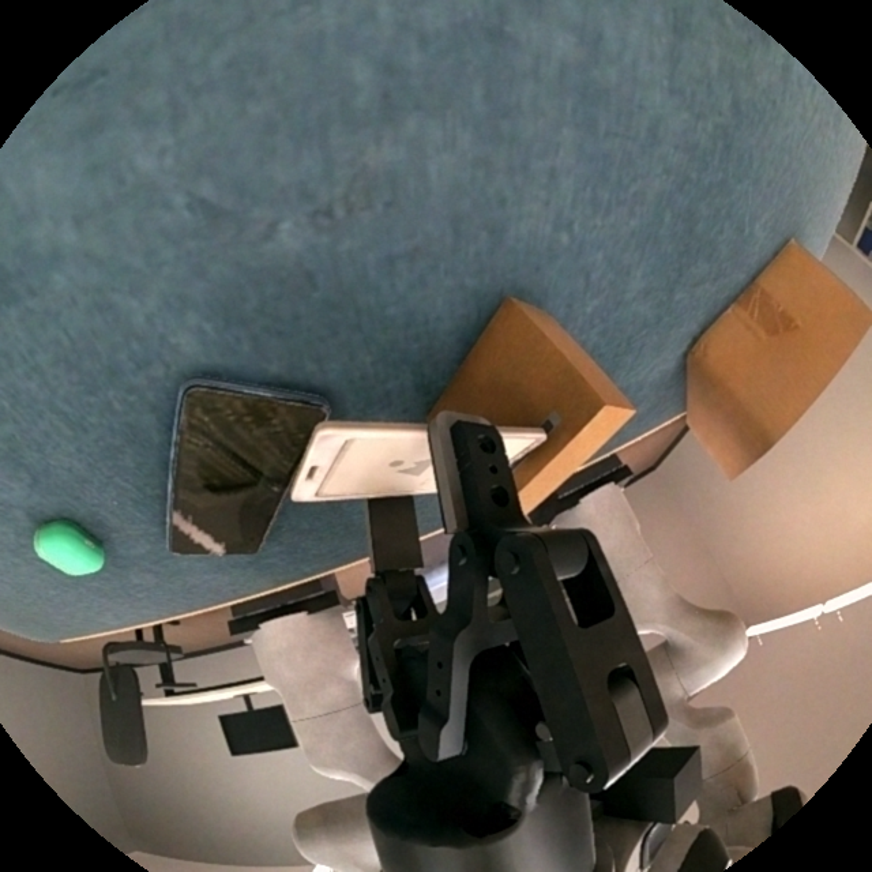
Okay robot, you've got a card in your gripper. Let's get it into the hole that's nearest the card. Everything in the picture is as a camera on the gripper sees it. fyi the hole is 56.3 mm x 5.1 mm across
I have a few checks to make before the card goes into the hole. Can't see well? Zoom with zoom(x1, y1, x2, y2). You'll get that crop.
zoom(340, 300, 740, 700)
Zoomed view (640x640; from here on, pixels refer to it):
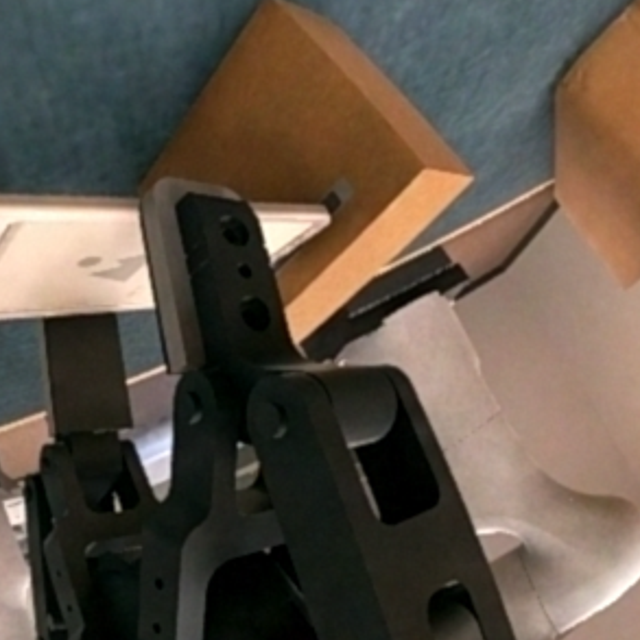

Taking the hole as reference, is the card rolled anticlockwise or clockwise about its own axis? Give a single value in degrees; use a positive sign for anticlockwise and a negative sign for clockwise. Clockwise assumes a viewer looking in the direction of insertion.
-12

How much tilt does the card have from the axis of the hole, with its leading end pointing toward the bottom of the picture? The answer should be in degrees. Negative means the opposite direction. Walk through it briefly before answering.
Leading end at (268, 258)
50 mm back along its center line: (117, 265)
If it were straight, that would be at (125, 266)
The difference has a component of 2.0 px toward the top of the picture
At about 4.2 px/mm, that's 2.0 / 4.2 = 0.5 mm
Its rear end leans asin(0.5 / 50) = 1° that way, so its leading end points toward the bottom of the picture
Answer: 1

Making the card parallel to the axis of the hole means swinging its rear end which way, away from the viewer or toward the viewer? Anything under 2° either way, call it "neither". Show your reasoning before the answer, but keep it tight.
If it were straight, the card would be seen about 41° from end-on
It's seen about 46° from end-on
Its rear end leans 46 - 41 = 5° away from the viewer, so its leading end points toward the viewer
Answer: toward
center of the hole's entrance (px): (277, 260)
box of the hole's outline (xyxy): [222, 189, 342, 320]
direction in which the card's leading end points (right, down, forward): [0.84, 0.01, 0.54]
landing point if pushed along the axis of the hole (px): (275, 258)
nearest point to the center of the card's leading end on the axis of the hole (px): (270, 261)
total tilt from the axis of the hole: 4°
